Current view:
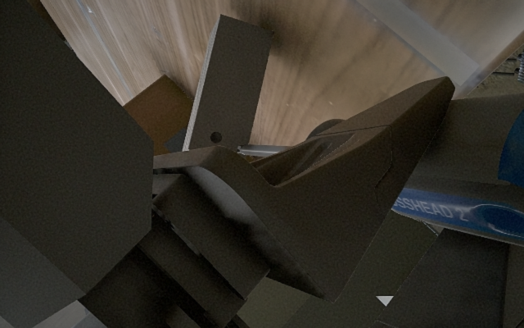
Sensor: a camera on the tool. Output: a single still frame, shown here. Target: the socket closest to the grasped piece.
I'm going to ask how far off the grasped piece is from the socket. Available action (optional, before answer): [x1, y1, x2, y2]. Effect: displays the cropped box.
[190, 100, 290, 200]
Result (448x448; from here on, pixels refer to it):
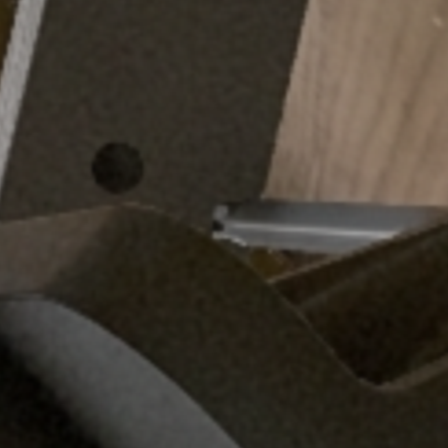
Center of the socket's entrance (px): (117, 167)
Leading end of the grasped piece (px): (218, 220)
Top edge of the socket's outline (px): (117, 141)
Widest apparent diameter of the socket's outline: 53 px
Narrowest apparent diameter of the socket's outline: 52 px
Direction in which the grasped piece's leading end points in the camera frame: [-0.38, -0.05, 0.92]
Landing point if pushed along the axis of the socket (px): (210, 222)
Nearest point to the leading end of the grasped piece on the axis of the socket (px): (124, 164)
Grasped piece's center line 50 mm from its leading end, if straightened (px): (318, 188)

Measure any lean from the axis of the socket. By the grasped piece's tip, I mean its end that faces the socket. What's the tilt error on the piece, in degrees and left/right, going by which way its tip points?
7° left

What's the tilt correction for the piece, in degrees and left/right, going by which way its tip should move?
7° right

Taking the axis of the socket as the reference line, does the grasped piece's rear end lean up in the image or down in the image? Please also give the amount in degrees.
Down, 5°

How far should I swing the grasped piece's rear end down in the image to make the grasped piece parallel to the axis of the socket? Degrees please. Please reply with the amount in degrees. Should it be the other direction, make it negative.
-5

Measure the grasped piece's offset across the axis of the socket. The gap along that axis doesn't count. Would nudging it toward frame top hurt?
No

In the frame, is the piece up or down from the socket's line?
It's down from the line in the frame.
